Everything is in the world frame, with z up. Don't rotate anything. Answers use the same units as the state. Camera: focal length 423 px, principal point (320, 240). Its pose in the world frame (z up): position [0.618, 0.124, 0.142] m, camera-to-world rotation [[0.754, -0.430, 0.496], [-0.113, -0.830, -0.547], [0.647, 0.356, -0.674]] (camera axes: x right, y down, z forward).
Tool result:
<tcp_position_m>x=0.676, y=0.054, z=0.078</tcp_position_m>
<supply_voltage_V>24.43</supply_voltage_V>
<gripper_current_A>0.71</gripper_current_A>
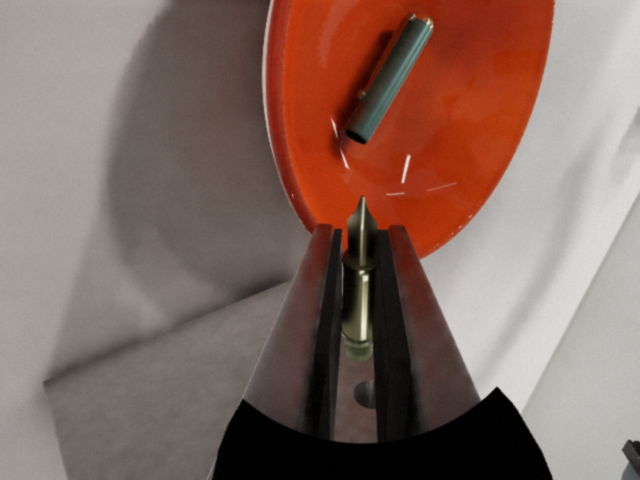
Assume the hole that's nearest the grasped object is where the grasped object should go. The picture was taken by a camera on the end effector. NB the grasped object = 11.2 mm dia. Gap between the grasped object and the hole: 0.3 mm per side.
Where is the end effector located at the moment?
x=0.676, y=0.054, z=0.078
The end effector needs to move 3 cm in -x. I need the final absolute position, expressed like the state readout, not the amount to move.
x=0.646, y=0.054, z=0.078
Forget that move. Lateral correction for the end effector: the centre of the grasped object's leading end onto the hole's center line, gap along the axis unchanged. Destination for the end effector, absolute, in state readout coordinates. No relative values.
x=0.681, y=0.053, z=0.080
